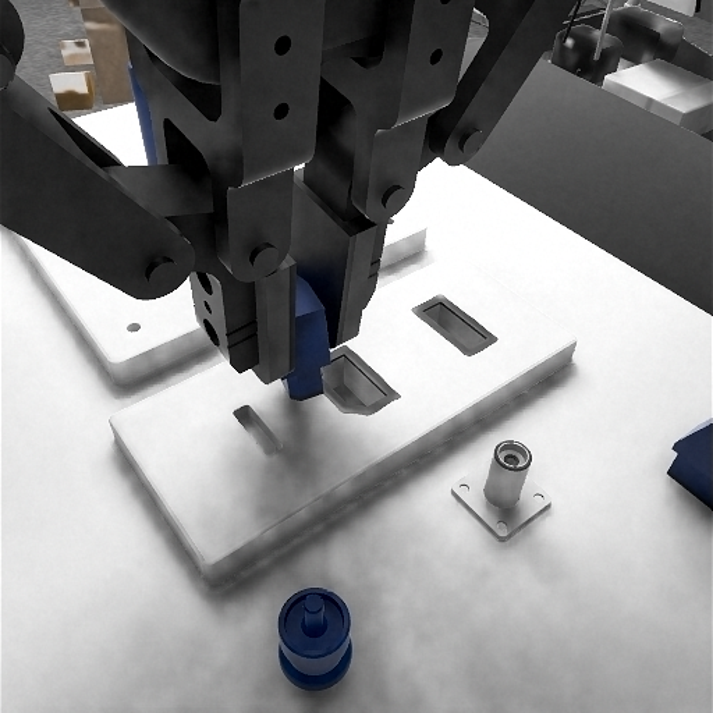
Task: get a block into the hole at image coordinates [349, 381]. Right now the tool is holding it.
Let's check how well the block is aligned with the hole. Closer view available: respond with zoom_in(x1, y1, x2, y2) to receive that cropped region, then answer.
zoom_in(150, 250, 410, 510)
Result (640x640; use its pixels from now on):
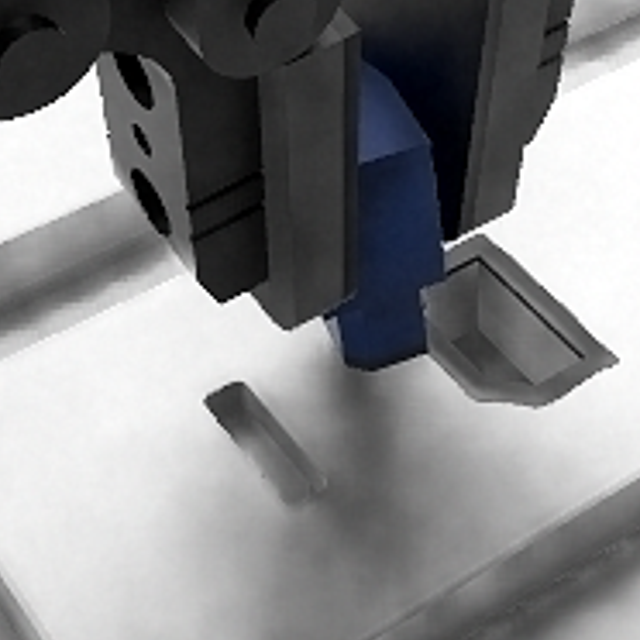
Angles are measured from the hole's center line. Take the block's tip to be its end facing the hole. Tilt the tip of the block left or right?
Left
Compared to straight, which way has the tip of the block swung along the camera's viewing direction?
Toward the camera
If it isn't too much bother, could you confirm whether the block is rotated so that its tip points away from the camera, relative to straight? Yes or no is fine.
No
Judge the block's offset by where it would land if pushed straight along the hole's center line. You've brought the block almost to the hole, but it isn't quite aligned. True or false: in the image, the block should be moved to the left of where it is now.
False
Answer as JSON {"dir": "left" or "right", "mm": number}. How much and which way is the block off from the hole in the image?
{"dir": "left", "mm": 13.1}
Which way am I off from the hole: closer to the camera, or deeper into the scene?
Closer to the camera.
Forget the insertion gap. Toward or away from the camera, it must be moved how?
Away from the camera
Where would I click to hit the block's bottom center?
(363, 314)
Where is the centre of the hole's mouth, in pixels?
(492, 323)
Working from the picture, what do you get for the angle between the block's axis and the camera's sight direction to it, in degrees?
48°
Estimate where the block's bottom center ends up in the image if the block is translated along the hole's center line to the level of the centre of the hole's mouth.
(365, 353)
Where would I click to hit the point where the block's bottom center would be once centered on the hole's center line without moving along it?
(493, 285)
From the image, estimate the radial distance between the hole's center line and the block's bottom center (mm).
13.7 mm
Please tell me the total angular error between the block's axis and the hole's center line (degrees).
7°
